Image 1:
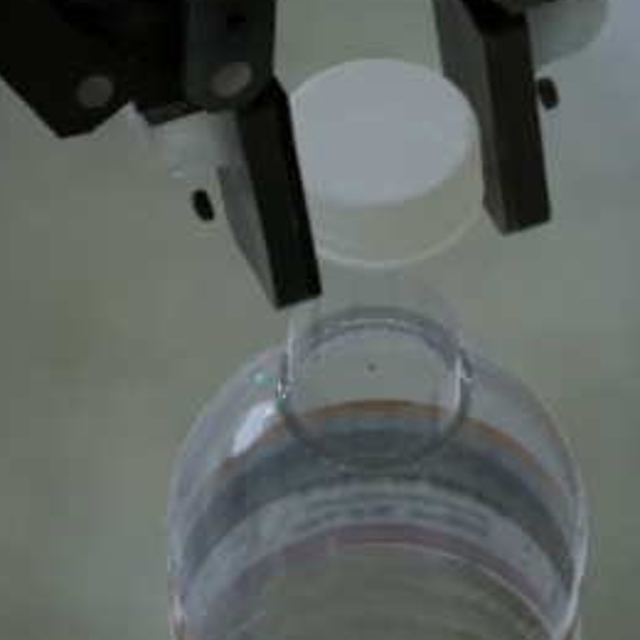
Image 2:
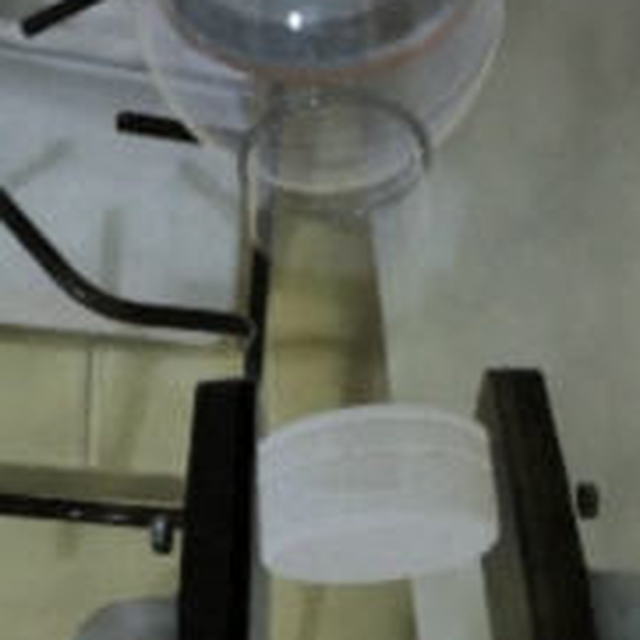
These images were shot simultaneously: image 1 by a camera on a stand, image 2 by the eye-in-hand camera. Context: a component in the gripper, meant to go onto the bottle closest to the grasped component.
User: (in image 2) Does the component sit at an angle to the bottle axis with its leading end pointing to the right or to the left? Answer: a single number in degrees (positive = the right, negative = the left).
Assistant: 0

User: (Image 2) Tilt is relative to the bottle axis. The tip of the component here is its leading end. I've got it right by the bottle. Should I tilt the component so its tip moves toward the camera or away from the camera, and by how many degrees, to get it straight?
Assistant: Tip toward the camera, 4°

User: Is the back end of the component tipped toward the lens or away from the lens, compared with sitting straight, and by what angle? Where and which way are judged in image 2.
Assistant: Toward the lens, 4°
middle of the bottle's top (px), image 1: (374, 381)
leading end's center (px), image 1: (378, 191)
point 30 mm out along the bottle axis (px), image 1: (373, 253)
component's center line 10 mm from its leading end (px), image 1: (376, 142)
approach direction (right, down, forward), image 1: [0.01, 0.60, 0.80]
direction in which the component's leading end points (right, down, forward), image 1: [0.03, 0.65, 0.76]
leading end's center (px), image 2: (369, 456)
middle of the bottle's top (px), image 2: (335, 166)
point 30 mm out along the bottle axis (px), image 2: (353, 354)
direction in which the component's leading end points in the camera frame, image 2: [-0.10, -0.89, 0.45]
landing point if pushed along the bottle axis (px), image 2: (340, 165)
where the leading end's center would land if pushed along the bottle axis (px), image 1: (380, 379)
